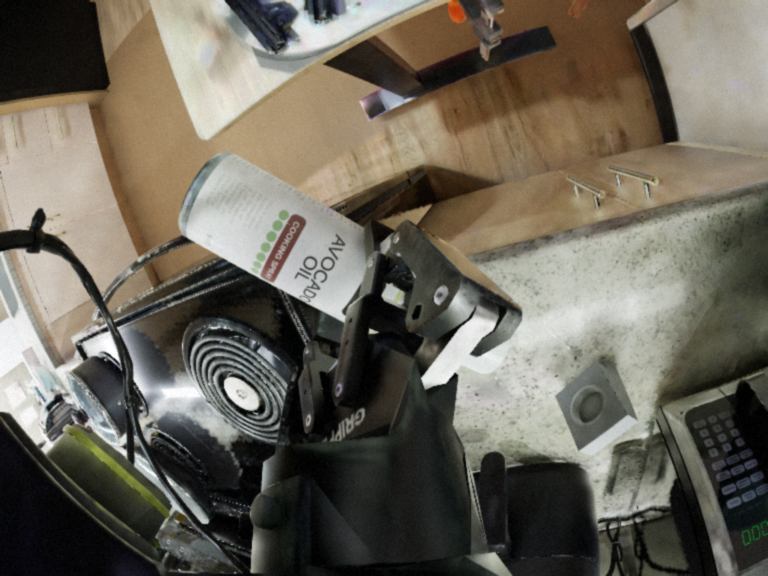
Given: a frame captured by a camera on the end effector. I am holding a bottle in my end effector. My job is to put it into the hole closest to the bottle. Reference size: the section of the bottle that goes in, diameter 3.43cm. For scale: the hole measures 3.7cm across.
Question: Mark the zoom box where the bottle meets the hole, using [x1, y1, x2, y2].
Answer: [340, 150, 740, 550]
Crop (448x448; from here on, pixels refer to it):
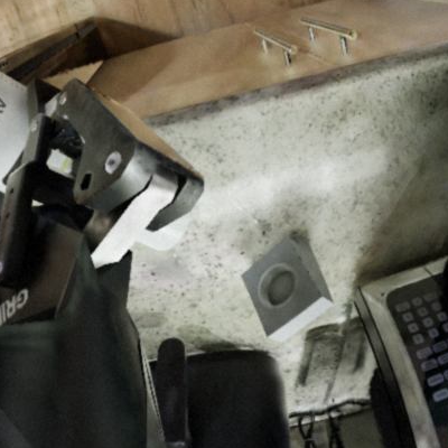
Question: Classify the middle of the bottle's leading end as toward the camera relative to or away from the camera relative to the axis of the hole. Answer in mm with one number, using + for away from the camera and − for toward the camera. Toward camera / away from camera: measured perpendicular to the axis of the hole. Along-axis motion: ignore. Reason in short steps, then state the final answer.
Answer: Leading end at (170, 226), hole at (277, 285)
Gap along the axis ≈ 160.9 mm
Pushed straight in, it lands at (288, 291)
Its miss has a component of 13.0 px toward the camera
Scale that way ≈ 0.88 px/mm
Offset = 13.0 / 0.88 = 14.8 mm
Answer: -14.8
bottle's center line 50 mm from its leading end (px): (108, 192)
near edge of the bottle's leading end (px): (185, 234)
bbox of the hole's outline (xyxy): [260, 266, 294, 305]
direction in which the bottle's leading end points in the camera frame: [0.83, 0.47, 0.30]
